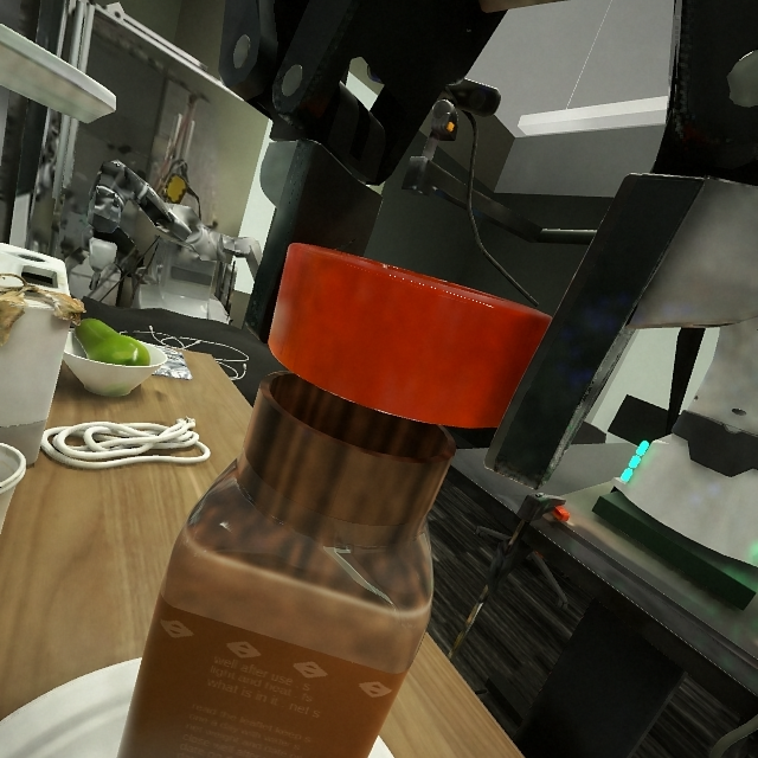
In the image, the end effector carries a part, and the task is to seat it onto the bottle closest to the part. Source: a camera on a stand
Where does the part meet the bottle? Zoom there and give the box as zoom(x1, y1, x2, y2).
zoom(120, 130, 560, 570)
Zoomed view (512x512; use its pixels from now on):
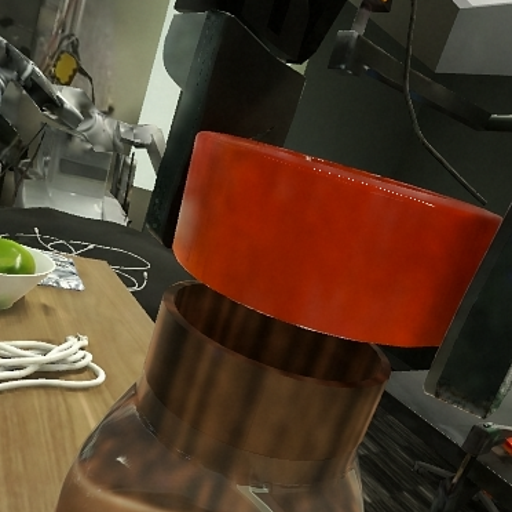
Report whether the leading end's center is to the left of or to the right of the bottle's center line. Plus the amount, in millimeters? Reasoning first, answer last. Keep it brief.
Leading end at (320, 276), bottle at (281, 324)
Gap along the axis ≈ 9.5 mm
Pushed straight on, it lands at (299, 331)
Its miss has a component of 19.5 px to the right
Scale that way ≈ 6.3 px/mm
Offset = 19.5 / 6.3 = 3.1 mm
Final answer: Right, 3.1 mm
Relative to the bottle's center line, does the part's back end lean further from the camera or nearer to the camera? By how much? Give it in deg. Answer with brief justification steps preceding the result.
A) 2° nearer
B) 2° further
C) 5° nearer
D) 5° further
If it were straight, the part would be seen about 80° from end-on
It's seen about 75° from end-on
Its back end leans 80 - 75 = 5° nearer to the camera, so its leading end points further from the camera
Final answer: C
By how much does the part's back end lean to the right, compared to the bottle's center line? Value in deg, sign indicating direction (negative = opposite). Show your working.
Leading end at (320, 276)
10 mm back along its center line: (339, 213)
If it were straight, that would be at (343, 214)
The difference has a component of 4.8 px to the left
At about 6.77 px/mm, that's 4.8 / 6.77 = 0.7 mm
Its back end leans asin(0.7 / 10) = 4° that way, so its leading end points to the right
Final answer: -4
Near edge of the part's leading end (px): (306, 330)
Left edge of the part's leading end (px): (183, 235)
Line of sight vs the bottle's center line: 72°
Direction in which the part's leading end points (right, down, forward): [-0.26, 0.92, 0.30]
